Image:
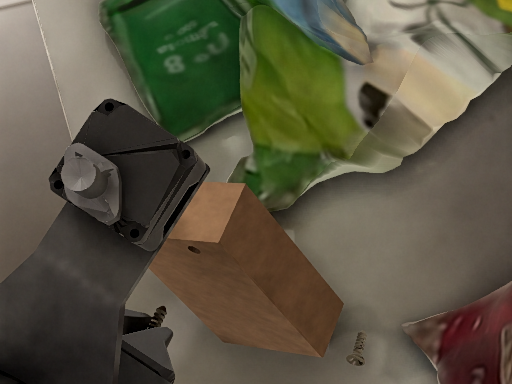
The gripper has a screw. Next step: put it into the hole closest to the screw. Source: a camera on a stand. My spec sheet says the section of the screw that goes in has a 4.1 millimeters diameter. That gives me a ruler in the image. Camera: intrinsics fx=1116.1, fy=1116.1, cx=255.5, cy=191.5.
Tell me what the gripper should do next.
Swing the screw's tail end 3.5° toward the viewer, pivoting on its leading end. Shift the screw 1.2 mm to the right and 3.8 mm toward the viewer. Then guide it straight in.
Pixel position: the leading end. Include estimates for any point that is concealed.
x=163, y=306
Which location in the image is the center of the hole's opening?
x=194, y=249
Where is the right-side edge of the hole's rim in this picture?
x=200, y=252
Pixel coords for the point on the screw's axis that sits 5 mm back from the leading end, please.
x=157, y=319
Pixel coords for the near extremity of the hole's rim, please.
x=195, y=247
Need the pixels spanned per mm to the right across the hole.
2.8
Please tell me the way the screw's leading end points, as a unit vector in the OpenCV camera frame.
[0.38, -0.84, 0.39]
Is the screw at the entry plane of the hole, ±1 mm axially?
no
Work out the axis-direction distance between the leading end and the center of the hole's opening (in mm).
22.4 mm
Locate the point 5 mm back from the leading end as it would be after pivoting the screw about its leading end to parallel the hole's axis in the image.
x=157, y=319
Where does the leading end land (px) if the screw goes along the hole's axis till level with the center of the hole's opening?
x=189, y=252
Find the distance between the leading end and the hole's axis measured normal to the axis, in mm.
4.0 mm
